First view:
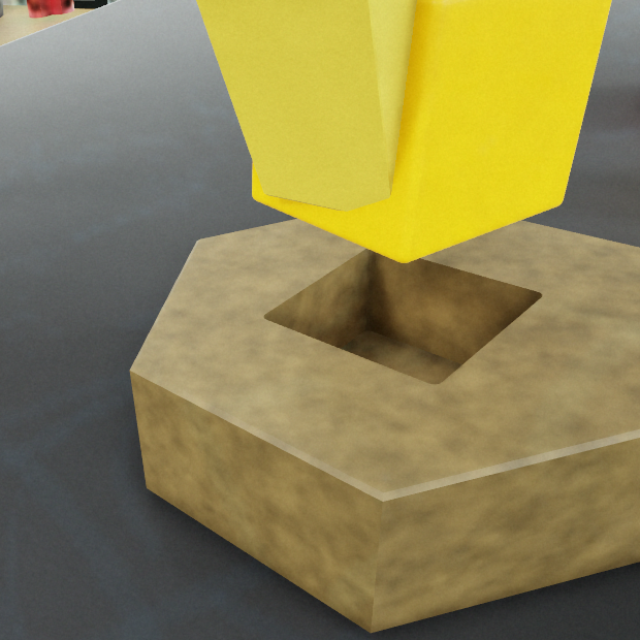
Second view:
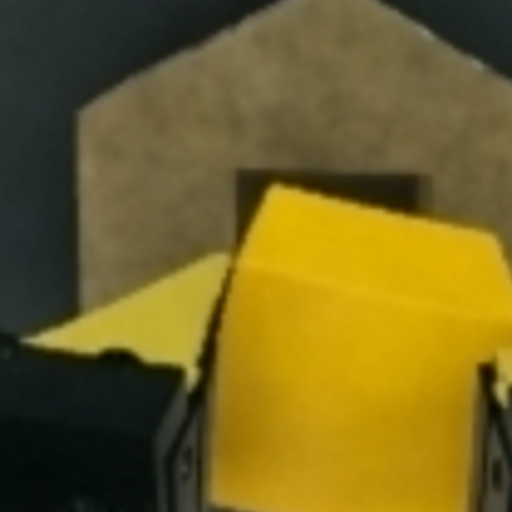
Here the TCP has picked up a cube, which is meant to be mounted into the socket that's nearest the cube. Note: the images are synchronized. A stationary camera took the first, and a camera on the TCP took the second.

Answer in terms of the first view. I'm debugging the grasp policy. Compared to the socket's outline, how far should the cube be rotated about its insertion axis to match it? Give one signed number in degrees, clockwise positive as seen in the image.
-11°
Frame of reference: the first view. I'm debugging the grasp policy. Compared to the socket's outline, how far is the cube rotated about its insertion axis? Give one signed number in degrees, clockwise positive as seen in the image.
11°
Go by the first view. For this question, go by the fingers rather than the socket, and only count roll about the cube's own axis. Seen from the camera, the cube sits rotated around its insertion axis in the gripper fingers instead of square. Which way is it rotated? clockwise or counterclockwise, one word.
clockwise
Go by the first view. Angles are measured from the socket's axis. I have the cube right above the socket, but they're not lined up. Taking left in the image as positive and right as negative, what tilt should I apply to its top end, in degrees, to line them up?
2°
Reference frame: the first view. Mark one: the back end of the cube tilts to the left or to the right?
right
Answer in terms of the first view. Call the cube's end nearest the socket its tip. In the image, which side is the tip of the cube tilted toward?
Left
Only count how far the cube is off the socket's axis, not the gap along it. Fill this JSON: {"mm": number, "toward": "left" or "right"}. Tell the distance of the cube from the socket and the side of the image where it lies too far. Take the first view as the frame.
{"mm": 1, "toward": "left"}
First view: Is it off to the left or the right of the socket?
left
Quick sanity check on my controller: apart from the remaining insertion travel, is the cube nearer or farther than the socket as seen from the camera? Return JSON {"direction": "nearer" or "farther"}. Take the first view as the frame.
{"direction": "nearer"}
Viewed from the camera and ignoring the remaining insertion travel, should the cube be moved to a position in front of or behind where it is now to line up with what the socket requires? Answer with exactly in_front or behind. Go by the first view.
behind
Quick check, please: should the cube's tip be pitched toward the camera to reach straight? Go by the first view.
No
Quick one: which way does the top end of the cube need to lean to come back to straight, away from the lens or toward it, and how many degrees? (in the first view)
Toward the lens, 3°
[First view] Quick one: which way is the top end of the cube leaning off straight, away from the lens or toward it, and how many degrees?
Away from the lens, 3°
